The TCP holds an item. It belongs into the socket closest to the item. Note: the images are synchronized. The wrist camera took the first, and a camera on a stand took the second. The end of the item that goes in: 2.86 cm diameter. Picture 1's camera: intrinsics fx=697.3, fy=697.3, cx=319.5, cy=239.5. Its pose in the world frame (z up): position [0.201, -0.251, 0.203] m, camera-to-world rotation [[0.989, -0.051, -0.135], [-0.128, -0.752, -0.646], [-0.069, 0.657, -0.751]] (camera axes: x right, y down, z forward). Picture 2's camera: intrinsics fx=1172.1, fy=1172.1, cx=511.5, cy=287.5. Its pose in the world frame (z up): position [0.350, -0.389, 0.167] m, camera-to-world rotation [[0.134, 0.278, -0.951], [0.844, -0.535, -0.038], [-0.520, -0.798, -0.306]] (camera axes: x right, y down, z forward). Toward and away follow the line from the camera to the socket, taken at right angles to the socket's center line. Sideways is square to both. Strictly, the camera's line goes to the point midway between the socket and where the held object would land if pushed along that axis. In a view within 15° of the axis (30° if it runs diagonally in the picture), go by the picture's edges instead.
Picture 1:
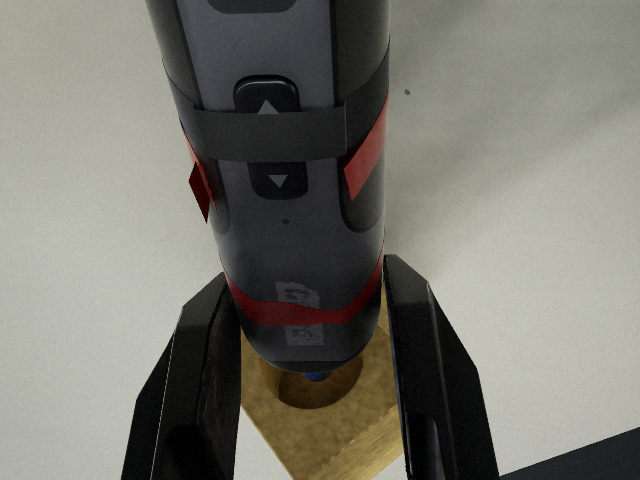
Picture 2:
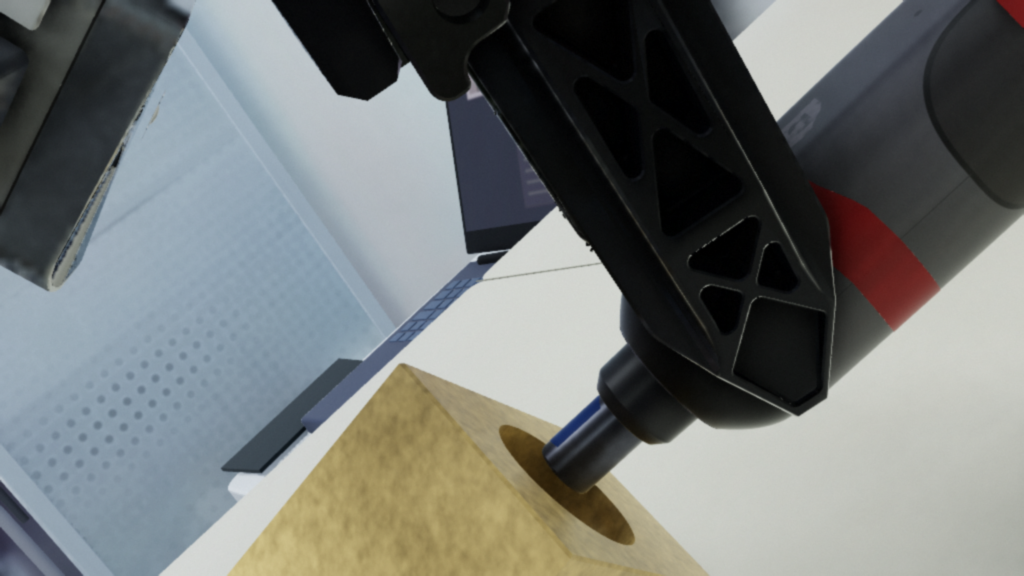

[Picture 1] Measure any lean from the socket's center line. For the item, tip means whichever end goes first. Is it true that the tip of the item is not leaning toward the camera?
No
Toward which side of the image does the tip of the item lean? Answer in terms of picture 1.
Left
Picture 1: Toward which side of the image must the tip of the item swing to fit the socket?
Right
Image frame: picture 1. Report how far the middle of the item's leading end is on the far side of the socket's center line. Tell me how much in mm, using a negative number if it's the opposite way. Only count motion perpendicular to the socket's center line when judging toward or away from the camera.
-4
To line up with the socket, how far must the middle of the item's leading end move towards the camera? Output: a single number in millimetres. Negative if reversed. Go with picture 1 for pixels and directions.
-4
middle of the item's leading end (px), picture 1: [316, 365]
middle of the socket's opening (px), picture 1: [310, 357]
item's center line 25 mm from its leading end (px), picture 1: [311, 323]
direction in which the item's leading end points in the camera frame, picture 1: [0.05, 0.58, 0.82]
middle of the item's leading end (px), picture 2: [562, 471]
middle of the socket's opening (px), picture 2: [567, 483]
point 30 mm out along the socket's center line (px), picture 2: [680, 350]
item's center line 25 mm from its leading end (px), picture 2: [671, 373]
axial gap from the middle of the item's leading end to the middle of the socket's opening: 2 mm
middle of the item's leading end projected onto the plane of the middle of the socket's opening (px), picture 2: [556, 479]
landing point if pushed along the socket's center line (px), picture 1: [317, 367]
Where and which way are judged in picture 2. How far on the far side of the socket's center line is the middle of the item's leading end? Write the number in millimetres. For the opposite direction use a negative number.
-3
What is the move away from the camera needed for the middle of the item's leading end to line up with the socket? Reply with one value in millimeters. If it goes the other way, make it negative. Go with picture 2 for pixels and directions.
3
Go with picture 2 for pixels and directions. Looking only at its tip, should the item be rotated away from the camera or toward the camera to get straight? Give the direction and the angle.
Toward the camera, 4°
